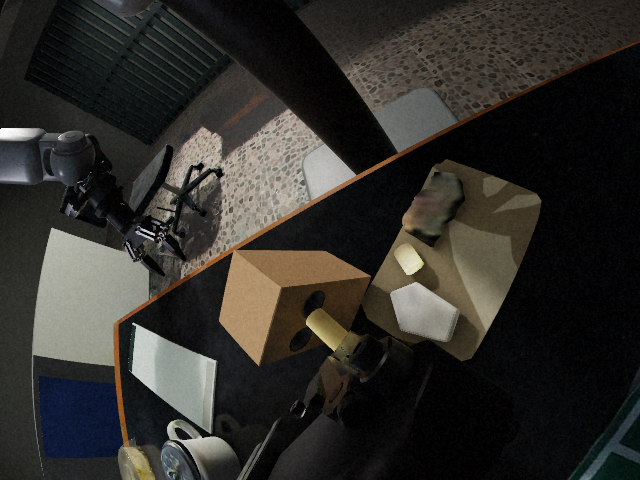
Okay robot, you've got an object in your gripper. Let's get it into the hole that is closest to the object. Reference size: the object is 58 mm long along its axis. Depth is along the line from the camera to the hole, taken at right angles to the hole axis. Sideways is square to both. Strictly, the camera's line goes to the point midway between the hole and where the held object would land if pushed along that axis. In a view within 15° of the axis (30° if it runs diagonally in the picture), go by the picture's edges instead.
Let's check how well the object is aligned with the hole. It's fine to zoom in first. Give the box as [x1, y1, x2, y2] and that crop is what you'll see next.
[270, 260, 370, 360]
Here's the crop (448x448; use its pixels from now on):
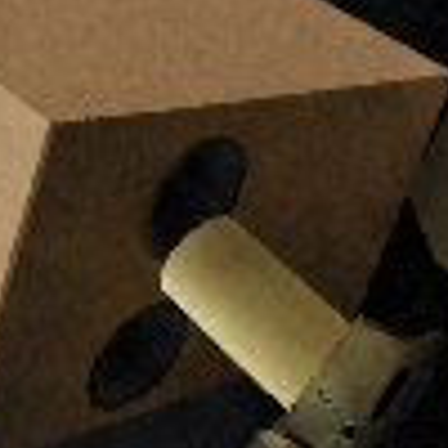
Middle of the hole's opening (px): (194, 199)
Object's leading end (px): (199, 255)
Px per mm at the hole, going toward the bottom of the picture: 7.0
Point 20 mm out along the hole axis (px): (297, 273)
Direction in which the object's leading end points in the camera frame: [-0.66, -0.48, 0.58]
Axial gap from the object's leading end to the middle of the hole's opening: 6 mm
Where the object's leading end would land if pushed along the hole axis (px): (167, 231)
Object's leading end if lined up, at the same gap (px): (226, 222)
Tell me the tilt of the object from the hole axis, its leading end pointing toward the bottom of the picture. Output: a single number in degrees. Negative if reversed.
-6
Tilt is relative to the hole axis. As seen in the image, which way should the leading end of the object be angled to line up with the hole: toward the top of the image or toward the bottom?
bottom
